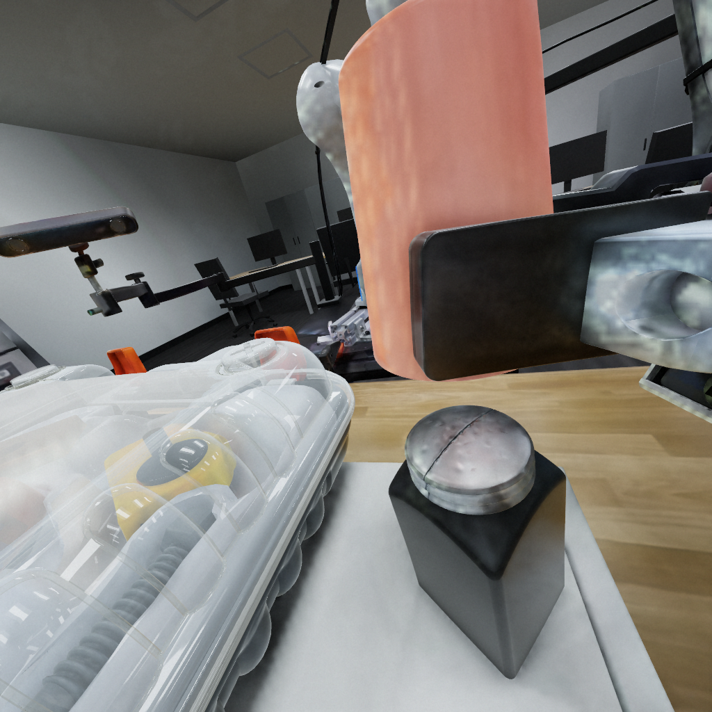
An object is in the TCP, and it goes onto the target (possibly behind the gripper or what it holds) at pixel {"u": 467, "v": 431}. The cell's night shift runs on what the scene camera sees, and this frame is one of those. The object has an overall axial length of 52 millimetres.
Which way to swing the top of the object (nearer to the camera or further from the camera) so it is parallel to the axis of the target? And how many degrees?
further, 1 degree
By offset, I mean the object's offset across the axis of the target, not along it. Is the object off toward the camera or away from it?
away
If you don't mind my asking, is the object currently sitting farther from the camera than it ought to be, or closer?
farther
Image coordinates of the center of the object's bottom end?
(457, 336)
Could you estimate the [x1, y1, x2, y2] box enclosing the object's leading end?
[374, 305, 562, 385]
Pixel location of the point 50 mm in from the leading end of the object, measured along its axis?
(428, 61)
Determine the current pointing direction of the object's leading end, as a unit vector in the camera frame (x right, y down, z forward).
[0.25, 0.87, 0.42]
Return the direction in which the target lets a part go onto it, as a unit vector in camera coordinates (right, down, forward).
[0.24, 0.89, 0.40]
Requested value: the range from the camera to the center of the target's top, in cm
8.1 cm
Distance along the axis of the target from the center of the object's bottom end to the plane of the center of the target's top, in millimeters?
23.9 mm
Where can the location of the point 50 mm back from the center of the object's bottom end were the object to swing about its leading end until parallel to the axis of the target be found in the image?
(427, 64)
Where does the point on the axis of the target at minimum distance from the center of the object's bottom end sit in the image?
(457, 346)
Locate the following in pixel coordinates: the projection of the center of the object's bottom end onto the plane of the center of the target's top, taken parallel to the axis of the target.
(467, 417)
